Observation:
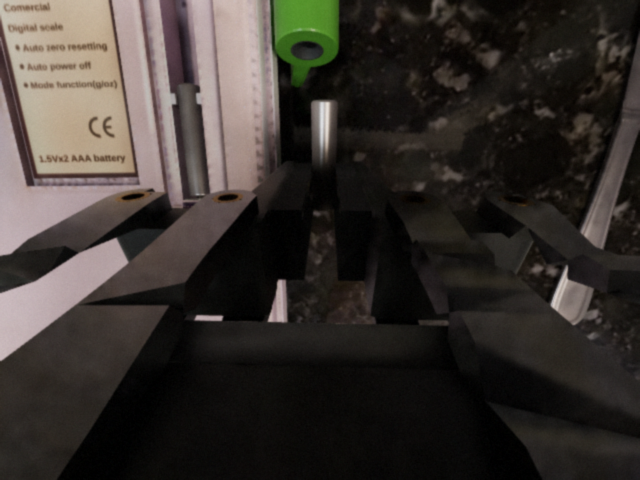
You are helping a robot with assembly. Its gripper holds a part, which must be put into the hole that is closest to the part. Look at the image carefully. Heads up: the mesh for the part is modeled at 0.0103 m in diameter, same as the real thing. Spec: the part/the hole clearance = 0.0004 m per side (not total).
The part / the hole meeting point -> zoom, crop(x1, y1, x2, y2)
crop(220, 0, 440, 220)
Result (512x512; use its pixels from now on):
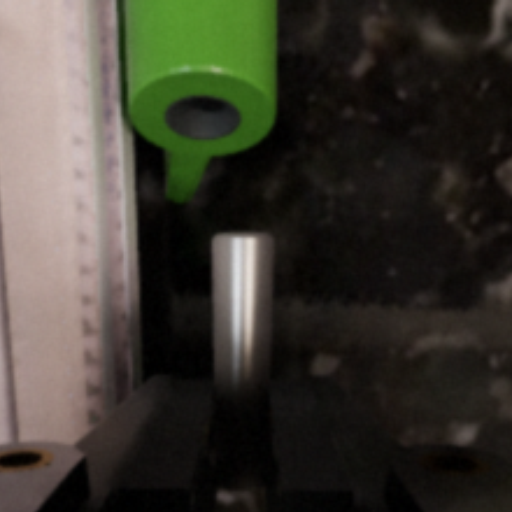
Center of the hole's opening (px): (202, 119)
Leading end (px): (243, 233)
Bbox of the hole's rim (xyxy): [168, 97, 236, 137]
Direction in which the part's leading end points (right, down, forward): [0.00, -0.90, -0.43]
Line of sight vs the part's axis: 85°
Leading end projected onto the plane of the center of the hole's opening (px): (243, 112)
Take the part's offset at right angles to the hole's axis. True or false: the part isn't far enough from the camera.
True
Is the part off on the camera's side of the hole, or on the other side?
the camera's side
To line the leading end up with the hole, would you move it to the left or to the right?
Left
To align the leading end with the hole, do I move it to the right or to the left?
Left
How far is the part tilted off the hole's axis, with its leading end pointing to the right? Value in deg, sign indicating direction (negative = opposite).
0
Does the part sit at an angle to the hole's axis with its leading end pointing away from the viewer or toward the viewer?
Toward
